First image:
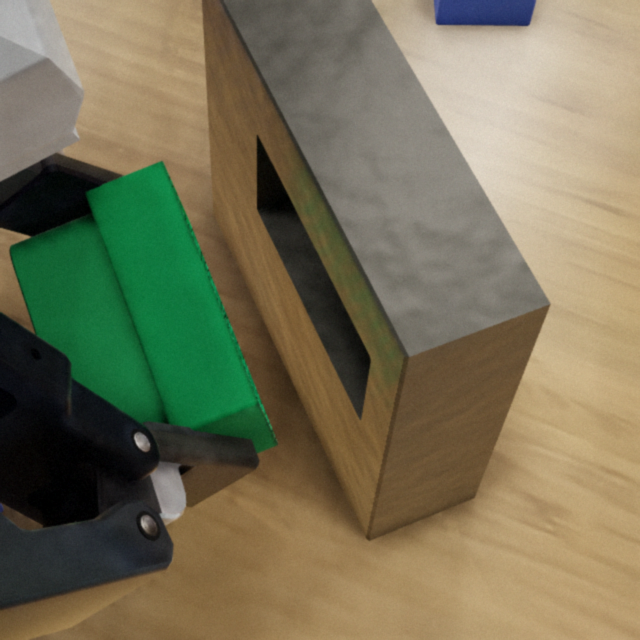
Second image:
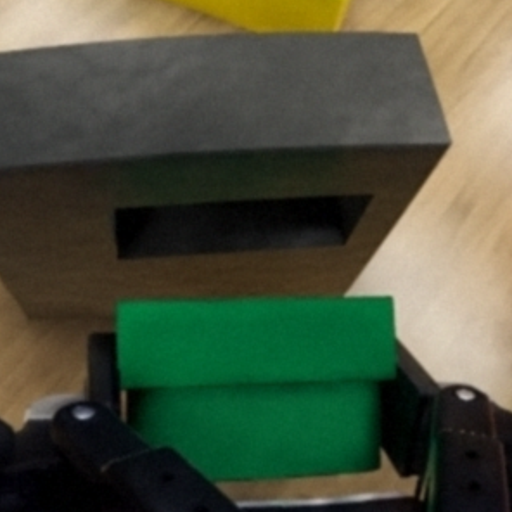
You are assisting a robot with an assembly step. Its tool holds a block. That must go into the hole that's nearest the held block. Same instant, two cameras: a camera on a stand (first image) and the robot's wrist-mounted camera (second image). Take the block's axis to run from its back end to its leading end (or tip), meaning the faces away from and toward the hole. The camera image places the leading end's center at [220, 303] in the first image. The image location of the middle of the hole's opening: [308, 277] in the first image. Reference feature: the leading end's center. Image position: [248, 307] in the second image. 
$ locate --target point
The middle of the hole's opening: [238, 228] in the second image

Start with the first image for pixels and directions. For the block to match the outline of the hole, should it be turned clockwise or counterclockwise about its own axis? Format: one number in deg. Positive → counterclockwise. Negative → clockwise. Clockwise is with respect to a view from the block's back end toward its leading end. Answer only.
3
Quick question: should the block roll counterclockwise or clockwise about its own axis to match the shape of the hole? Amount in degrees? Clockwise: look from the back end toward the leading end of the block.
counterclockwise, 3°
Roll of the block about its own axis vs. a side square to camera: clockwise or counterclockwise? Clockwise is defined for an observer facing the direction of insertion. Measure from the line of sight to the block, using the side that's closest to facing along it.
counterclockwise
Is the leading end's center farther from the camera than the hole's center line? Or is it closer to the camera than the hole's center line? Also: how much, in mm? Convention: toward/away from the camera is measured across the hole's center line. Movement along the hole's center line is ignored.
closer, 1.6 mm
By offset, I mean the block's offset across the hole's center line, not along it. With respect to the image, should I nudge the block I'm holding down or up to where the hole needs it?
down
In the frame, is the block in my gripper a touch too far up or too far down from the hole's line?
up
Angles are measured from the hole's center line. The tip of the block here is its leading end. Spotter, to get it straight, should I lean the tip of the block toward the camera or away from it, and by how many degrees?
Away from the camera, 10°
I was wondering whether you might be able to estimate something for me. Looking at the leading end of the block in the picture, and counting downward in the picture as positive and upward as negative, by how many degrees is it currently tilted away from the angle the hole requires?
-3°
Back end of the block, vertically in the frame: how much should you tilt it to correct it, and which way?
3°, up
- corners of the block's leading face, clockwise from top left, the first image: [161, 158], [189, 220], [279, 445], [258, 402]
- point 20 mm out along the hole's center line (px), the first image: [228, 305]
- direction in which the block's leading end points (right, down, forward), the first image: [0.93, -0.38, 0.05]
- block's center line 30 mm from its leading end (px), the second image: [252, 433]
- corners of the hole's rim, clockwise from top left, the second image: [108, 209], [374, 193], [344, 245], [117, 260]
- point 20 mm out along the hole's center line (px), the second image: [247, 303]
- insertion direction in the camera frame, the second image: [-0.05, -0.95, 0.31]
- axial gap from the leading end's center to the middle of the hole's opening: 21.7 mm
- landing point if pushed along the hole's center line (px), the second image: [238, 225]
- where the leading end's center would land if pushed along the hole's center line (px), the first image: [308, 272]
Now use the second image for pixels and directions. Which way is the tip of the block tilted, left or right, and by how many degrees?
Right, 4 degrees
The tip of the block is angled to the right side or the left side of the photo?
It is angled to the right side.
